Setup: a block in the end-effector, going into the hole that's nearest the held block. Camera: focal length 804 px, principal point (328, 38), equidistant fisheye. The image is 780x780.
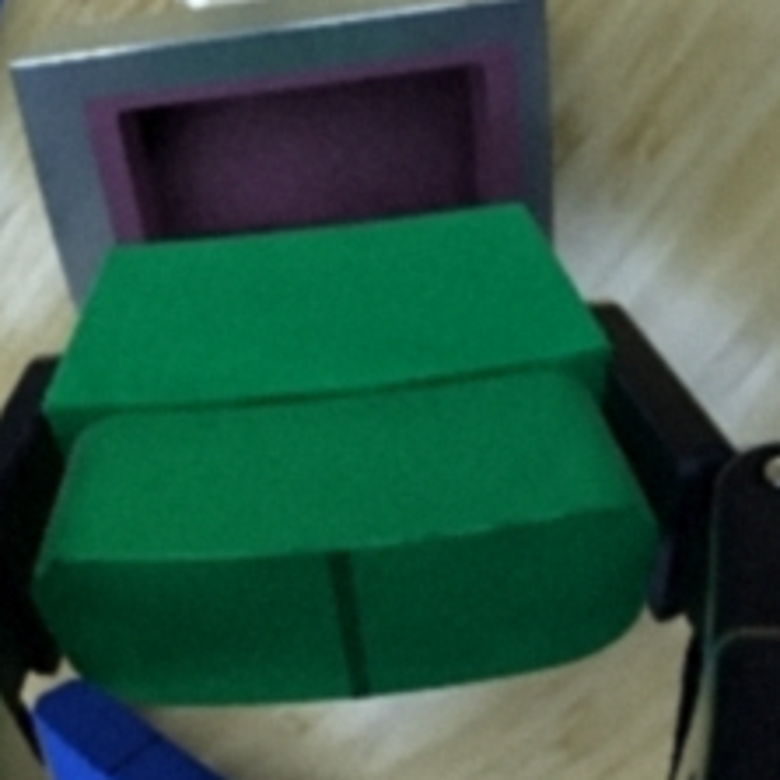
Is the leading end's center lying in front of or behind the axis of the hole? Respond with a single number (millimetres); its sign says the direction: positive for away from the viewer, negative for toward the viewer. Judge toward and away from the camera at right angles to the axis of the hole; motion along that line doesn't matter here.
+14

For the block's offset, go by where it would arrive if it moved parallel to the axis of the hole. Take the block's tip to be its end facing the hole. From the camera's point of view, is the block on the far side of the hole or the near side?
The far side

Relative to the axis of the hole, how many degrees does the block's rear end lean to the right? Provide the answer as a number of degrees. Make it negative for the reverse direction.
0

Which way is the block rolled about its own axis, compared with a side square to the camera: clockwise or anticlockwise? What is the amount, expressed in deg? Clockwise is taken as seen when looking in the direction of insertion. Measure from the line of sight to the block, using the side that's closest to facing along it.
2 degrees anticlockwise
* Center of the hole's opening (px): (311, 173)
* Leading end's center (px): (325, 316)
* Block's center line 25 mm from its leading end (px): (333, 421)
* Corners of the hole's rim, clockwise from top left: (115, 110), (484, 61), (494, 226), (152, 271)
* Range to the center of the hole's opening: 14.1 cm
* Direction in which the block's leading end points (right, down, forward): [-0.04, -0.23, 0.97]
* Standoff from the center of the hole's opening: 25 mm
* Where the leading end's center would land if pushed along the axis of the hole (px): (319, 240)
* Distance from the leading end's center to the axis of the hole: 14 mm
